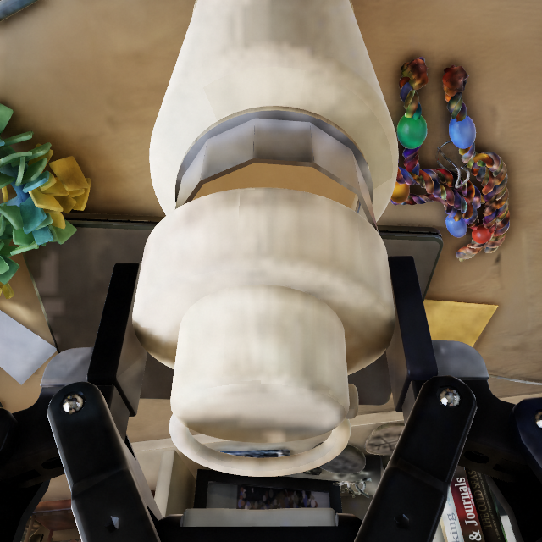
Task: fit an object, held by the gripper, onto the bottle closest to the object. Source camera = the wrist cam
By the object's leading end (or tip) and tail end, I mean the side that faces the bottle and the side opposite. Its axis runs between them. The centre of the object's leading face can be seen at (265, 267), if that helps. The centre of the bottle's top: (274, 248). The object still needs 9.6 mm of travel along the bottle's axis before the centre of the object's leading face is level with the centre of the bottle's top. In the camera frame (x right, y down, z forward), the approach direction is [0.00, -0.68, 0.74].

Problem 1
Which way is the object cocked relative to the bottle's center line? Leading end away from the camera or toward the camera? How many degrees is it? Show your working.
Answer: If it were straight, the object would be seen about 42° from end-on
It's seen about 56° from end-on
Its tail end leans 56 - 42 = 14° away from the camera, so its leading end points toward the camera
Final answer: toward, 14°

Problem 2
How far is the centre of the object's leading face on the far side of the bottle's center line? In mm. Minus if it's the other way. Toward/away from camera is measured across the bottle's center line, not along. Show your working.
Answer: Leading end at (265, 267), bottle at (274, 248)
Gap along the axis ≈ 9.6 mm
Pushed straight on, it lands at (266, 246)
Its miss has a component of 1.2 px toward the camera
Scale that way ≈ 2.48 px/mm
Offset = 1.2 / 2.48 = 0.5 mm
Final answer: -0.5

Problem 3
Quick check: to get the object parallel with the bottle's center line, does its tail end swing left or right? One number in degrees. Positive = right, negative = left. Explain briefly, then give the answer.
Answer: Leading end at (265, 267)
30 mm back along its center line: (263, 361)
If it were straight, that would be at (264, 347)
The difference has a component of 1.3 px left
At about 3.88 px/mm, that's 1.3 / 3.88 = 0.3 mm
Its tail end leans asin(0.3 / 30) = 1° that way, so its leading end points right
Final answer: 1

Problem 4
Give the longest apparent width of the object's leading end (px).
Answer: 242 px

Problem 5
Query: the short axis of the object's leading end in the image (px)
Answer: 140 px

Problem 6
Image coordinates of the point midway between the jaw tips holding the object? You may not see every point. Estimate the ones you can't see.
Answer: (265, 261)

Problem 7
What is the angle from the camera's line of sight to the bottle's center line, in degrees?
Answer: 40°

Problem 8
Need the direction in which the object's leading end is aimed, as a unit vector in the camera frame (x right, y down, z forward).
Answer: [0.01, -0.83, 0.56]

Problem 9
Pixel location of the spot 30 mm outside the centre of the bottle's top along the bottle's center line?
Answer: (274, 320)
